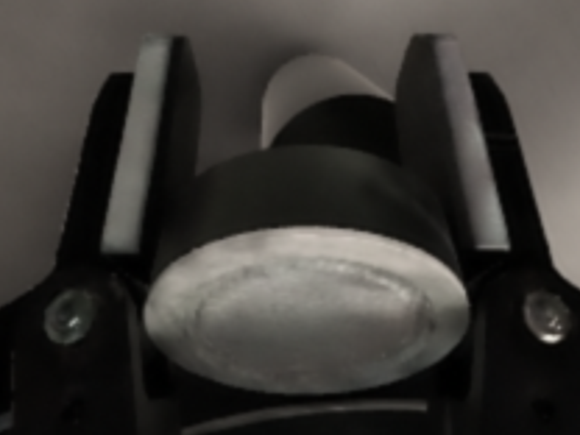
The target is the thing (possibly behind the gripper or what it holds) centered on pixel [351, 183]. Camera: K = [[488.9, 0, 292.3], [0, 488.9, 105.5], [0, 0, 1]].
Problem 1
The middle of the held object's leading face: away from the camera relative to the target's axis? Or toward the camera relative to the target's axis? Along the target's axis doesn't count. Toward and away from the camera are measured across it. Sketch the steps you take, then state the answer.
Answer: Leading end at (303, 244), target at (351, 183)
Gap along the axis ≈ 34.7 mm
Pushed straight on, it lands at (293, 167)
Its miss has a component of 31.7 px toward the camera
Scale that way ≈ 4.35 px/mm
Offset = 31.7 / 4.35 = 7.3 mm
So: Toward
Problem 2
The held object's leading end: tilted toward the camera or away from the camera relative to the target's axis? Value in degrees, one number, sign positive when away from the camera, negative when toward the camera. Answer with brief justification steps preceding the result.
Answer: If it were straight, the held object would be seen about 28° from end-on
It's seen about 55° from end-on
Its back end leans 55 - 28 = 27° away from the camera, so its leading end points toward the camera
So: -27
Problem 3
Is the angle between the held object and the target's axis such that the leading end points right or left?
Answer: Right
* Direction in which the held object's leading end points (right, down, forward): [0.01, -0.64, 0.77]
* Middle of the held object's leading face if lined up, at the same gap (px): (388, 266)
